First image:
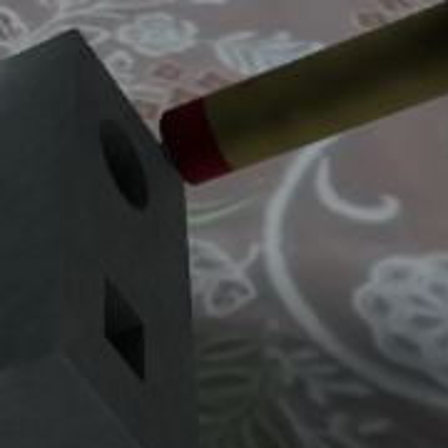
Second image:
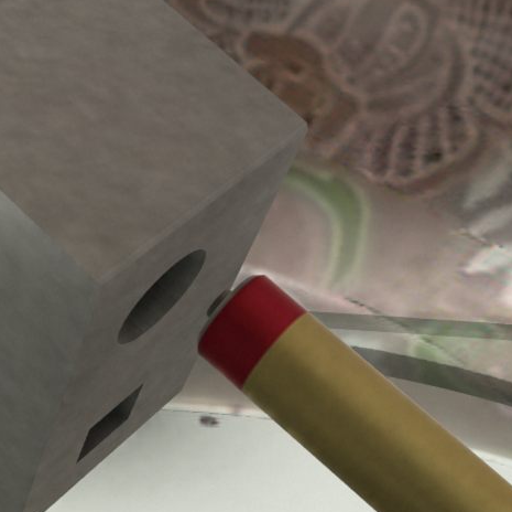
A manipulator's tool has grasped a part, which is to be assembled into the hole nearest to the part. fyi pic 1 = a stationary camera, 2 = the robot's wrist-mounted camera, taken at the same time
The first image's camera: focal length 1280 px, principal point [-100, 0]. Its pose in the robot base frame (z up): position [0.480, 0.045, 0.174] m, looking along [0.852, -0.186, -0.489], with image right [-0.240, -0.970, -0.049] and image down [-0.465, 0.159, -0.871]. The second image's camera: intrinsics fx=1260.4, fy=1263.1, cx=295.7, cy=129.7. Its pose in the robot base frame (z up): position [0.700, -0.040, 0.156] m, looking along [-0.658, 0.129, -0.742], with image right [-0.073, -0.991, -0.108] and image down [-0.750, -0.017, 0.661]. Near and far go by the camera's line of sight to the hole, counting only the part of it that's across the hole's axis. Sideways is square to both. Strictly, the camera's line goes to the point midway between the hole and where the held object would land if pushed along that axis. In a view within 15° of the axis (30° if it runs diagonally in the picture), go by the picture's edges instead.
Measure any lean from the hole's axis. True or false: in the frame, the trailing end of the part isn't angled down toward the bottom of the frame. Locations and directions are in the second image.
True
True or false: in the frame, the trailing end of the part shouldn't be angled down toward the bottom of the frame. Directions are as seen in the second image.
False
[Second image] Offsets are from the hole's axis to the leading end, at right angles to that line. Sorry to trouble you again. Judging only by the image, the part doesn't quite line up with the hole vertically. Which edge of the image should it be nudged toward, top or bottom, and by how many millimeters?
Bottom, 3.4 mm
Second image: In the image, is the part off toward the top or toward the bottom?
Top
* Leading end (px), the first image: [166, 153]
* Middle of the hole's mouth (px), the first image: [124, 164]
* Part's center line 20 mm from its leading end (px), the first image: [314, 97]
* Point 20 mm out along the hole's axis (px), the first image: [269, 106]
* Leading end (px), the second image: [217, 301]
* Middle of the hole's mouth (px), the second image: [162, 296]
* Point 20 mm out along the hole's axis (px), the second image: [308, 432]
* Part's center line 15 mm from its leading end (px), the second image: [331, 400]
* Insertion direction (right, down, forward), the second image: [-0.74, -0.63, 0.25]
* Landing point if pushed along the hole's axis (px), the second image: [184, 271]
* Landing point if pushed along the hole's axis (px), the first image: [134, 166]
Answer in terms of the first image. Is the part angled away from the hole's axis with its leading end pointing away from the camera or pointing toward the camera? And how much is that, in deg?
Toward, 1°
